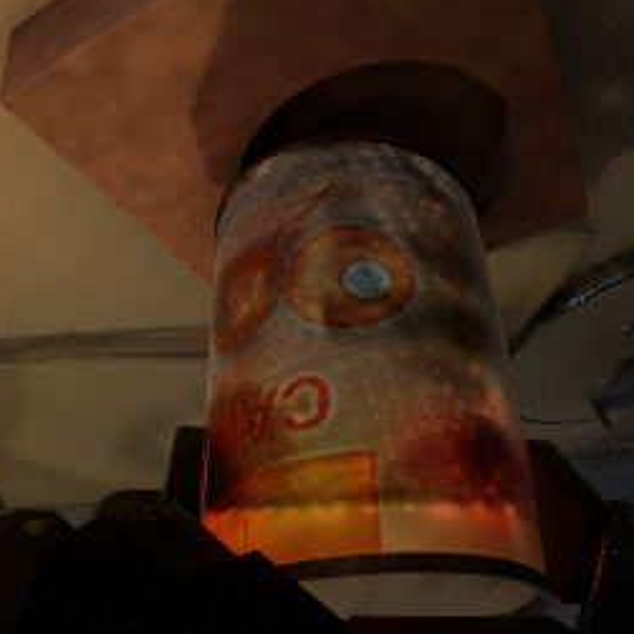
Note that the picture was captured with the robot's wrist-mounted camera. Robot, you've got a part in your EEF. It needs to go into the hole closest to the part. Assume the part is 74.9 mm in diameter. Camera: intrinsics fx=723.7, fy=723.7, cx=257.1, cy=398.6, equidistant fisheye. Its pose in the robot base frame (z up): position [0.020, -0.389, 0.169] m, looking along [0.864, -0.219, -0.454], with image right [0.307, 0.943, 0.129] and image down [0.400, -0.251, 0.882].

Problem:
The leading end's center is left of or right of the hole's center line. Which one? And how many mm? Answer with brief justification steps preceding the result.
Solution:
Leading end at (347,234), hole at (382,175)
Gap along the axis ≈ 8.1 mm
Pushed straight in, it lands at (341,213)
Its miss has a component of 49.7 px left
Scale that way ≈ 3.51 px/mm
Offset = 49.7 / 3.51 = 14.2 mm
=> left, 14.2 mm
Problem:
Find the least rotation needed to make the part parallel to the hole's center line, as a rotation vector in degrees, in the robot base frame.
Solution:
[-6, 6, 0]
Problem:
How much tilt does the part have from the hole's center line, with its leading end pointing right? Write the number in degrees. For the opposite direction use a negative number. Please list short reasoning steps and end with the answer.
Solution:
Leading end at (347,234)
50 mm back along its center line: (359,383)
If it were straight, that would be at (385,389)
The difference has a component of 22.9 px left
At about 4.06 px/mm, that's 22.9 / 4.06 = 5.6 mm
Its back end leans asin(5.6 / 50) = 6° that way, so its leading end points right
=> 6
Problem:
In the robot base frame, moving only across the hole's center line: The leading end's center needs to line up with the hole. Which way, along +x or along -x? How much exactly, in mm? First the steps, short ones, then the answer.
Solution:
Move right ≈ 14.2 mm, along [0.01, 1.00, 0.00]
Move farther from the camera ≈ -11.1 mm, along [1.00, -0.01, 0.00]
x: 14.2 × 0.01 + -11.1 × 1.0 = -11.0 mm
=> -x, 11.0 mm
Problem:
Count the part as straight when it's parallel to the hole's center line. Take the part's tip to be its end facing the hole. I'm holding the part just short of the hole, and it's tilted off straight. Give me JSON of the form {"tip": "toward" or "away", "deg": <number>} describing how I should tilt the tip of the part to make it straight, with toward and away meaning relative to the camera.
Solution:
{"tip": "toward", "deg": 6}
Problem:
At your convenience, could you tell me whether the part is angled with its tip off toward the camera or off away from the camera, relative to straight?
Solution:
Away
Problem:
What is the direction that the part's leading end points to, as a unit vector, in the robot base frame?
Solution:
[0.11, 0.11, -0.99]
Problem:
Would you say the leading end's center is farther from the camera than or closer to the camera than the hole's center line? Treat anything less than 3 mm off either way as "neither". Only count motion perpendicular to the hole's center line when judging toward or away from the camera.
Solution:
farther
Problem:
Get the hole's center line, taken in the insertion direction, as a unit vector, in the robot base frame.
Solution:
[0.00, 0.00, -1.00]
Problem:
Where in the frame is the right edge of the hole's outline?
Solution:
(518,140)
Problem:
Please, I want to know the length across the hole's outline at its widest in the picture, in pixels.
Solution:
286 px
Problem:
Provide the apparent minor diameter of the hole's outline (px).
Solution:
194 px
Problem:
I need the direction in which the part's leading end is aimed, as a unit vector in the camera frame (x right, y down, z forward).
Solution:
[0.01, -0.85, 0.52]
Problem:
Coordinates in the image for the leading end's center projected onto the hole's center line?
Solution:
(389,196)
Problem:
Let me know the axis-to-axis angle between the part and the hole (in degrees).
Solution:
9°
